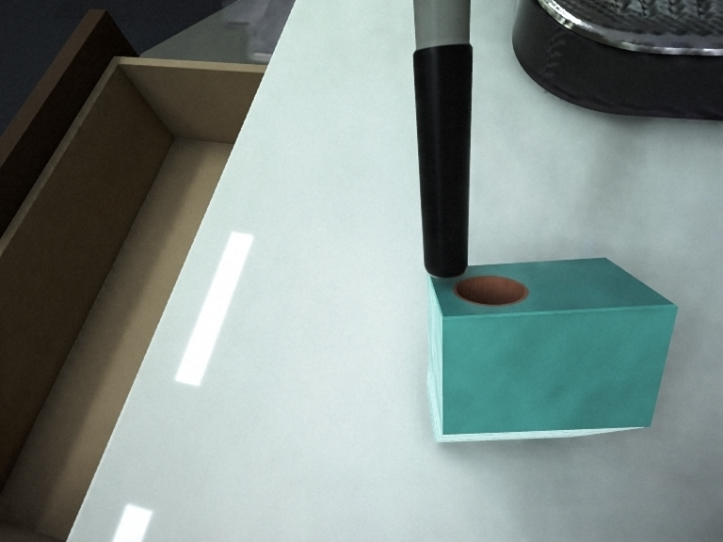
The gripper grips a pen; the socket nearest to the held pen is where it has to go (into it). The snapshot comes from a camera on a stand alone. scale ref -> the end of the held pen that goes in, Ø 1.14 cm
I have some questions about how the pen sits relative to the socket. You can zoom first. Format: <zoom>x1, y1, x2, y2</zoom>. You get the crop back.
<zoom>340, 70, 570, 300</zoom>
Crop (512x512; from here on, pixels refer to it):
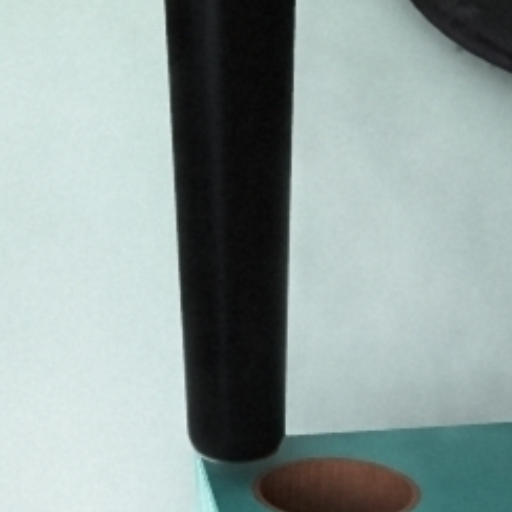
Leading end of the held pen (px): (236, 455)
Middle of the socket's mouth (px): (334, 488)
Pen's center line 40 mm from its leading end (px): (229, 88)
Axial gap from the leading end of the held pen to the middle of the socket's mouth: 0.15 cm
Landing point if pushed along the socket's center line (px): (236, 467)
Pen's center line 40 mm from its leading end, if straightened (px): (235, 88)
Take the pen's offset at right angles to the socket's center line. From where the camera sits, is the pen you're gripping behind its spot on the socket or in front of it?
Behind
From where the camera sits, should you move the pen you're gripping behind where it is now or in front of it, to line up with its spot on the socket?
In front
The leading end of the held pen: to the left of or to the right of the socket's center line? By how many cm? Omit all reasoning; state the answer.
Left, 1.07 cm
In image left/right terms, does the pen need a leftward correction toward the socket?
No
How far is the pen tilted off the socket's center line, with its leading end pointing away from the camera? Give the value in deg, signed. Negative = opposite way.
-1
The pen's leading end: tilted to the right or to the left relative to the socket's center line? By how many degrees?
Right, 1 degree
